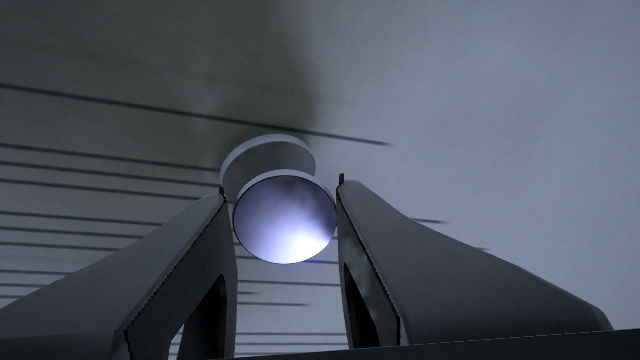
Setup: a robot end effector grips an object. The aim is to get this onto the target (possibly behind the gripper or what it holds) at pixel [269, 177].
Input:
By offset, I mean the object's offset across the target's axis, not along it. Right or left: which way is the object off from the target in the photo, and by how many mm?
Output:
Right, 0.6 mm
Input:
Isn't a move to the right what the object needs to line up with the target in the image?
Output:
No
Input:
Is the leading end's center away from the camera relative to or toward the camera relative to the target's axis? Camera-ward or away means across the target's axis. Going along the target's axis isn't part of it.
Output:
Toward
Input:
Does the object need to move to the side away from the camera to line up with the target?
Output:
Yes
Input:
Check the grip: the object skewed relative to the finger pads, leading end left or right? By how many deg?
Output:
0 degrees
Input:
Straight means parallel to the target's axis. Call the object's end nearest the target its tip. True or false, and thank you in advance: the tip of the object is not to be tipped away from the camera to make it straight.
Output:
True
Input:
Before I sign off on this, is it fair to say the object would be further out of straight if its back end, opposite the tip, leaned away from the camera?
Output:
No
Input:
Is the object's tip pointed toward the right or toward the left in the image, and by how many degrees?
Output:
Toward the right, 9°
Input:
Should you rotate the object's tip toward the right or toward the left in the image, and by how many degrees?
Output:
Toward the left, 9°
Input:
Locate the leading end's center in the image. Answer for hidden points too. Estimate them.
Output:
[284, 212]
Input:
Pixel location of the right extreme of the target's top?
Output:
[315, 161]
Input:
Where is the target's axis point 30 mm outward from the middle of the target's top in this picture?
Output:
[308, 293]
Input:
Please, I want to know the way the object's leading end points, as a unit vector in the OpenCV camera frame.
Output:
[-0.06, -0.47, 0.88]
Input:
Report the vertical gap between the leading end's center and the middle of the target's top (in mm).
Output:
12.3 mm
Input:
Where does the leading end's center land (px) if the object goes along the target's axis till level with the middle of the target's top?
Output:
[270, 169]
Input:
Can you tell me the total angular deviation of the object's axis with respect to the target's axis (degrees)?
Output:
22 degrees
